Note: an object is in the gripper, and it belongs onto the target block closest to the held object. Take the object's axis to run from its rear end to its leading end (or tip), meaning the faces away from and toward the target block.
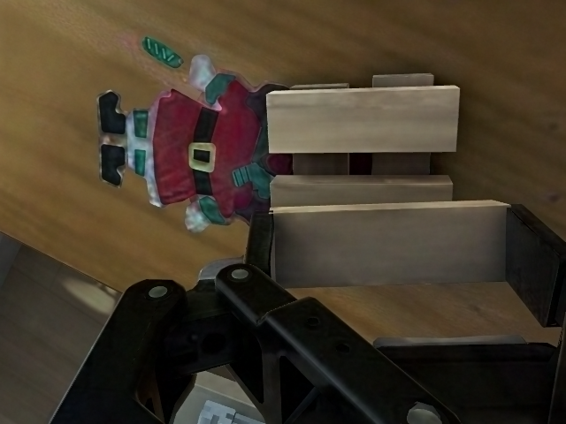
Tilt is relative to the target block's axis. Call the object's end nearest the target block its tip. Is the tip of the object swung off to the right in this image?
No.

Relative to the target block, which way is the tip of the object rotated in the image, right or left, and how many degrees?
Left, 10 degrees

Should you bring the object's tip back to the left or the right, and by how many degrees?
The right, 10°

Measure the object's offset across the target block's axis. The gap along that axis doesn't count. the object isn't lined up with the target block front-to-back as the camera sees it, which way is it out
forward, toward the camera

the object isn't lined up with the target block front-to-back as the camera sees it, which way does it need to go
back, away from the camera

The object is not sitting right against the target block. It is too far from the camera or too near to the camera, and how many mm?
Too near to the camera, by 4.0 mm.

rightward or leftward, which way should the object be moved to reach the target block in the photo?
leftward

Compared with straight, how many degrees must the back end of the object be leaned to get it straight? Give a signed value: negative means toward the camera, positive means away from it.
+11°

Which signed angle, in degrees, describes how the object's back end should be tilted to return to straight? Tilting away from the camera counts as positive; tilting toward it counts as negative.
+11°

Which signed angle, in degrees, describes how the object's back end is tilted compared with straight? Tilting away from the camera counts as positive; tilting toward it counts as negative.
-11°
